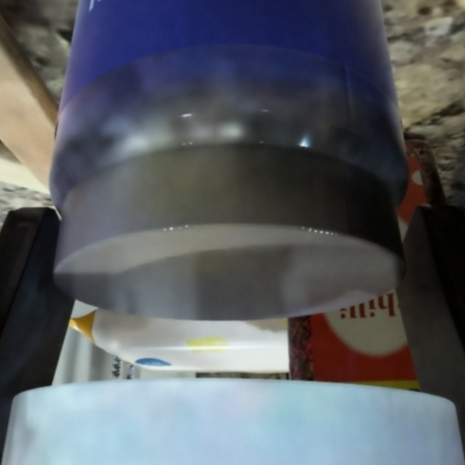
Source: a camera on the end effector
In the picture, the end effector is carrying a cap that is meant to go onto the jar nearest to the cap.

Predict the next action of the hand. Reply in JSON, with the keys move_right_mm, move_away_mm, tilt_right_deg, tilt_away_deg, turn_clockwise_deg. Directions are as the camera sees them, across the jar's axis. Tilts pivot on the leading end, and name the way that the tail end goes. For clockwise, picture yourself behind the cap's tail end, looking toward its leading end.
{"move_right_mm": 0.0, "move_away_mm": -2.9, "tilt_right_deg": 1, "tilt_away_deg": 3, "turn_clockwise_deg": 0}

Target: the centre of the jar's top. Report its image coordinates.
(227, 290)

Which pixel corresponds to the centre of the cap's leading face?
(229, 406)

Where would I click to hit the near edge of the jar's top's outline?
(226, 227)

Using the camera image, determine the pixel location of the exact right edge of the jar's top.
(400, 288)

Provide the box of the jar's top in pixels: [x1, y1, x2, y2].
[51, 228, 407, 322]

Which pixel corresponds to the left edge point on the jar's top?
(59, 292)

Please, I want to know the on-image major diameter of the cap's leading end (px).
440 px

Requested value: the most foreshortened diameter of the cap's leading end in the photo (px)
43 px

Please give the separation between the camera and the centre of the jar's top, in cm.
8.4 cm

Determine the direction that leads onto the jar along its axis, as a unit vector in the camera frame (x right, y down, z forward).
[0.00, -0.90, 0.44]

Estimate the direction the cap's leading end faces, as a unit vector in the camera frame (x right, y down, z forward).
[0.02, -0.87, 0.49]

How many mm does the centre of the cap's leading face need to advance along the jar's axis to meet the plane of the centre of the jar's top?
18.1 mm

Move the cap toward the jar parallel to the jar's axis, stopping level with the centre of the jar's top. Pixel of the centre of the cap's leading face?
(227, 294)
